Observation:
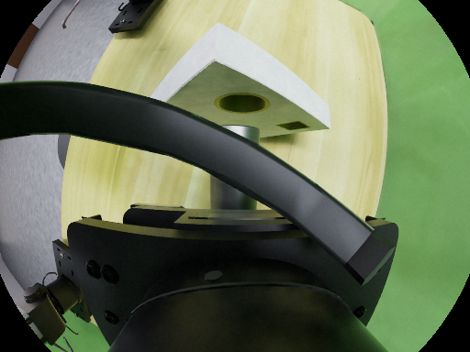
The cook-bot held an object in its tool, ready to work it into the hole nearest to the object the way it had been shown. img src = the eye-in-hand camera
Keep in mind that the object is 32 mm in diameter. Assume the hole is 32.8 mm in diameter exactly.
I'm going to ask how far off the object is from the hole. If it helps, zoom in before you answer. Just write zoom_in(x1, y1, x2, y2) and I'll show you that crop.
zoom_in(130, 60, 310, 240)
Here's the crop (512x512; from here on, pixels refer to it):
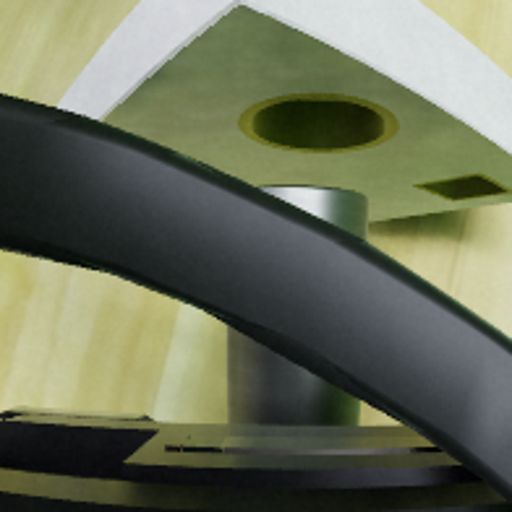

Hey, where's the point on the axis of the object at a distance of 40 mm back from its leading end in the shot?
(294, 366)

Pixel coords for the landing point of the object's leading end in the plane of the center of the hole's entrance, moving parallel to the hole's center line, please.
(300, 122)

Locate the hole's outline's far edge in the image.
(317, 149)

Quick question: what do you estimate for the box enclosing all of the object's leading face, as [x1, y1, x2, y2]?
[229, 184, 368, 202]

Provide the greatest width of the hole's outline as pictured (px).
136 px

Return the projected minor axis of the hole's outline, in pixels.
51 px

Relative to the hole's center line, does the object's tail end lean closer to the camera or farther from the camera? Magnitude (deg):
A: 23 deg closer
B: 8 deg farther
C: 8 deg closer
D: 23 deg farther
B

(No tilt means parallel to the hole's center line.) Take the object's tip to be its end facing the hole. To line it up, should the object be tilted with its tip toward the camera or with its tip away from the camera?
Tilt it 8° with its tip away from the camera.

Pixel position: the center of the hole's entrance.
(318, 127)

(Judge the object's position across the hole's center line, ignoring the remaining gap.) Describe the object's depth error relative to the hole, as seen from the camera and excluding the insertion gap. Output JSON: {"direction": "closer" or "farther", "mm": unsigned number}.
{"direction": "closer", "mm": 3}

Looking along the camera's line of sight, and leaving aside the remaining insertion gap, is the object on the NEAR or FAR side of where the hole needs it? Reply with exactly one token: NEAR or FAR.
NEAR

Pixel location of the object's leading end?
(298, 194)

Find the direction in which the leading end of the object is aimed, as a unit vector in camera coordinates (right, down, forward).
[0.03, -0.99, -0.15]
